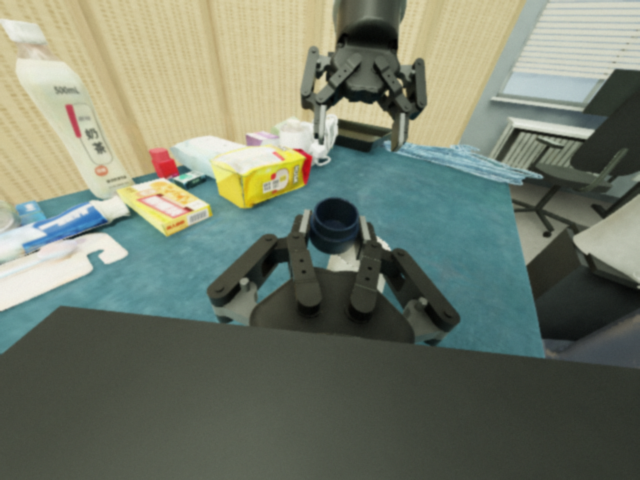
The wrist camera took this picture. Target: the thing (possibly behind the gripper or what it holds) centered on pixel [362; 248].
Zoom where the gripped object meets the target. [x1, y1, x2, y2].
[210, 100, 430, 320]
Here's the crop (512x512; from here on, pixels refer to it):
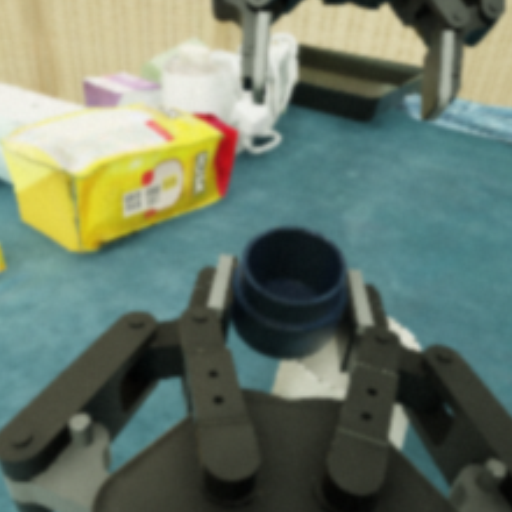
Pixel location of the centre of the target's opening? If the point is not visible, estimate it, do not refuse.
(356, 346)
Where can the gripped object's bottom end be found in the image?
(283, 317)
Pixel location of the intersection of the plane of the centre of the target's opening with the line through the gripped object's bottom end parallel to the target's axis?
(281, 334)
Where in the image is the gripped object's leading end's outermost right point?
(335, 330)
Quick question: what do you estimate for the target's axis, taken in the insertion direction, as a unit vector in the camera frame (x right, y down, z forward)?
[-0.09, 0.77, 0.64]
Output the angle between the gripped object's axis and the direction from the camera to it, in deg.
37
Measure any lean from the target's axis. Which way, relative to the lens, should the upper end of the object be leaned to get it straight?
Away from the lens
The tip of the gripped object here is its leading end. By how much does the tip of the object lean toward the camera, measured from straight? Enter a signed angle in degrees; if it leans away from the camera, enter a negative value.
-14°
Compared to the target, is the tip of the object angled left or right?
Left.
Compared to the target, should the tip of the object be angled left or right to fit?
Right.
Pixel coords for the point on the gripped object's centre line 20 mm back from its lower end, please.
(290, 283)
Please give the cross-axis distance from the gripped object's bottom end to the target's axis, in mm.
30.1
